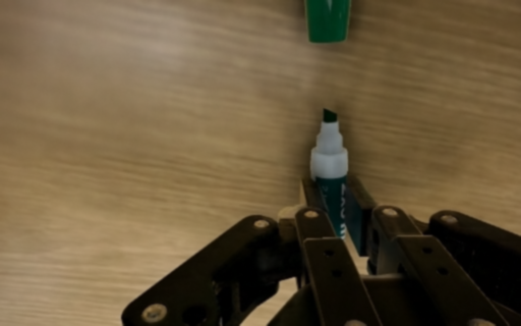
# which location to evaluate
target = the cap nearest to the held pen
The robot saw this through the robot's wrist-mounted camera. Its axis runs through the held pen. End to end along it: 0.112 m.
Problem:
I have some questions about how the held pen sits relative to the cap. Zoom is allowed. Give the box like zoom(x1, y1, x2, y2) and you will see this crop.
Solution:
zoom(250, 20, 420, 190)
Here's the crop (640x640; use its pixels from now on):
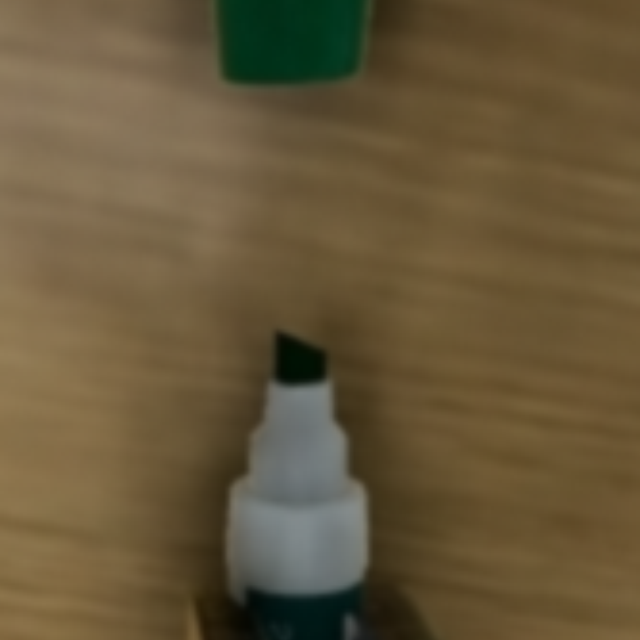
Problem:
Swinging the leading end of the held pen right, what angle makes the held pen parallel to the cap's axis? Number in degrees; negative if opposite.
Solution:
0
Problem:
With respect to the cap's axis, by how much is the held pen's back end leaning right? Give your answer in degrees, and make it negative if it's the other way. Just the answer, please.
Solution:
0
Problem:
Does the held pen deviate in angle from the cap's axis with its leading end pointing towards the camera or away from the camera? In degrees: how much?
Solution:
6 degrees away
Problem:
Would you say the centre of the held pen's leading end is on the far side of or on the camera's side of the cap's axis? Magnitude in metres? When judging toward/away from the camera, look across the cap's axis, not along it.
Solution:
Hard to tell from this view: probably between 0.0060 m to the camera's side and 0.0110 m to the far side. I'd look again from closer, or from another side.
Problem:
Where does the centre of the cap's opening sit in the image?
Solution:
(290, 76)
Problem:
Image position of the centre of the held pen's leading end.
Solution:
(292, 330)
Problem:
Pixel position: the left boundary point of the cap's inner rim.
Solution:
(227, 79)
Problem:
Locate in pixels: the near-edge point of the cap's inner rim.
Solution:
(289, 83)
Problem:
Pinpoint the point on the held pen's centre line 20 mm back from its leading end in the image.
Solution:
(289, 493)
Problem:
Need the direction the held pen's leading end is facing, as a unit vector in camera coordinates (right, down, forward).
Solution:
[-0.05, -0.94, -0.33]
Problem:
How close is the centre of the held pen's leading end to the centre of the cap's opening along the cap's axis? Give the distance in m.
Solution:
0.0279 m
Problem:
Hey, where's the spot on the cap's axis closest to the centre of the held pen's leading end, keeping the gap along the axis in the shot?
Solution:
(286, 324)
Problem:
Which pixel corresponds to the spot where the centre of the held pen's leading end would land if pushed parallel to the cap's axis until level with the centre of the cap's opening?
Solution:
(296, 78)
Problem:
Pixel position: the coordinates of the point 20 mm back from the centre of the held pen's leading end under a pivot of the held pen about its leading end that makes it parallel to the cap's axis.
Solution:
(290, 488)
